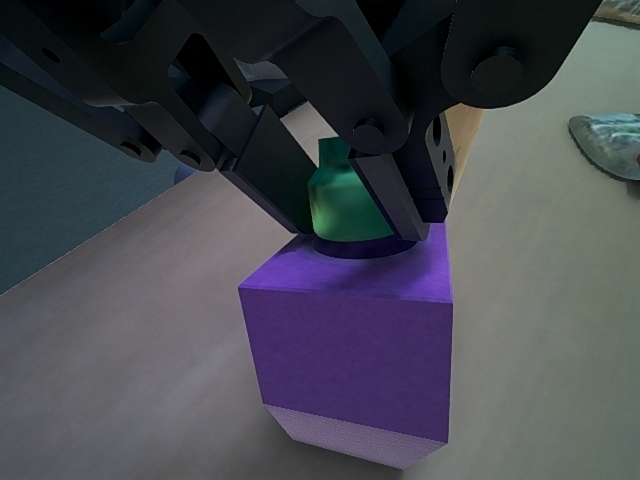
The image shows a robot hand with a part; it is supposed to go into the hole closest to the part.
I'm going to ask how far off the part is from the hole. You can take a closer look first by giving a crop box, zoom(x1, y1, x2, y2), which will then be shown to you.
zoom(280, 170, 480, 370)
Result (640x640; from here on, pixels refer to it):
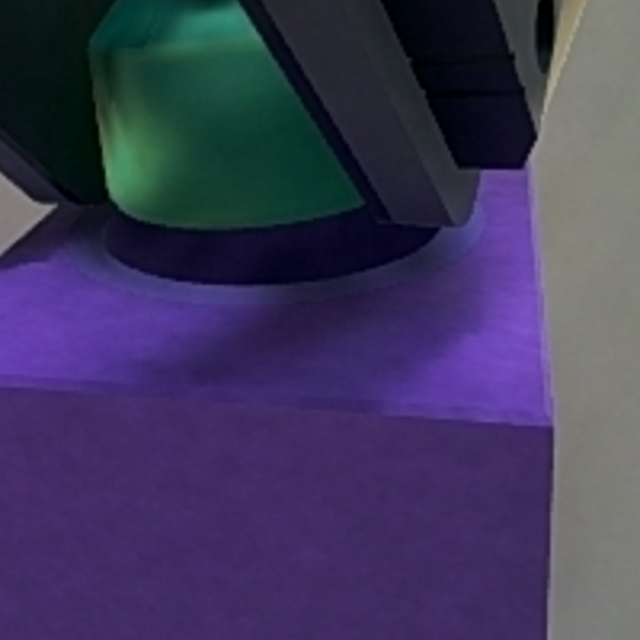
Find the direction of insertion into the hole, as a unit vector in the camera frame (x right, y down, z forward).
[0.11, 0.94, 0.33]
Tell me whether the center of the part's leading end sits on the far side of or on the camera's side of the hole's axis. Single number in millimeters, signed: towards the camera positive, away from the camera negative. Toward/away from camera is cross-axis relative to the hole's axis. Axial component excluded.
0
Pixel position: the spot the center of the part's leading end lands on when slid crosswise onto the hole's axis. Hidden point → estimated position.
(265, 174)
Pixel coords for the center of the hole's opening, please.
(268, 218)
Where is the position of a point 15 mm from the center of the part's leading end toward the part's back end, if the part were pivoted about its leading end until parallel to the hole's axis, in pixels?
(255, 25)
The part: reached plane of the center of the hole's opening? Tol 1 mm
no
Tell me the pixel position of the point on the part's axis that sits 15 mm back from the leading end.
(246, 26)
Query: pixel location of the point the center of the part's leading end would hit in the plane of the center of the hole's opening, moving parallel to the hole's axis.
(268, 219)
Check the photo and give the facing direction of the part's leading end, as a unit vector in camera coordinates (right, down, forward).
[0.16, 0.94, 0.31]
